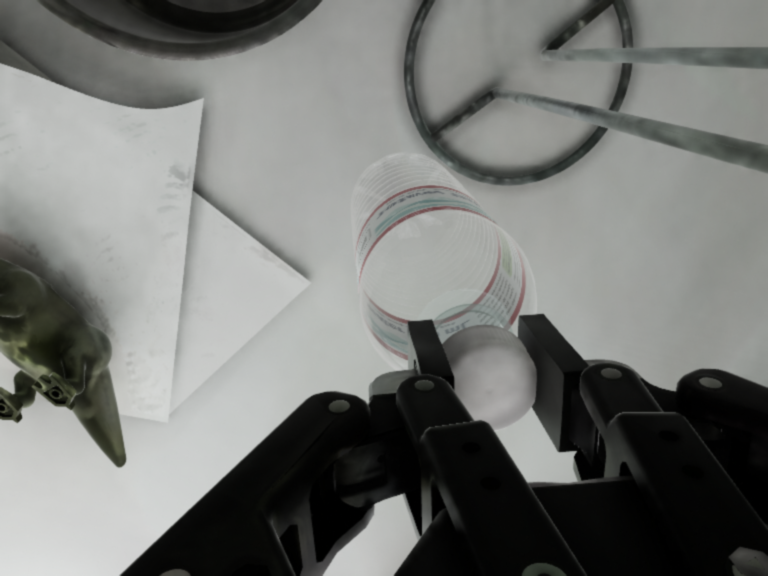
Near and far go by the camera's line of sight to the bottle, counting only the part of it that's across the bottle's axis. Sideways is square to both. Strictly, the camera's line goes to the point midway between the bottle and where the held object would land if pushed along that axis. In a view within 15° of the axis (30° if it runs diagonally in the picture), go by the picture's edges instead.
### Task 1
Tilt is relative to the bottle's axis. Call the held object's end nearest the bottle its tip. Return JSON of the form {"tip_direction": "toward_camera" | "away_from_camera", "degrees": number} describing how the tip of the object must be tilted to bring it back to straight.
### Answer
{"tip_direction": "toward_camera", "degrees": 2.9}

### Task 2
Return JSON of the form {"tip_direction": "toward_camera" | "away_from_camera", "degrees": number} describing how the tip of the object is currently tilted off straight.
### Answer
{"tip_direction": "away_from_camera", "degrees": 2.9}

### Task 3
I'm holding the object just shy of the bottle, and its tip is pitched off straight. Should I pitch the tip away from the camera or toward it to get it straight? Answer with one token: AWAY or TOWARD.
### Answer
TOWARD
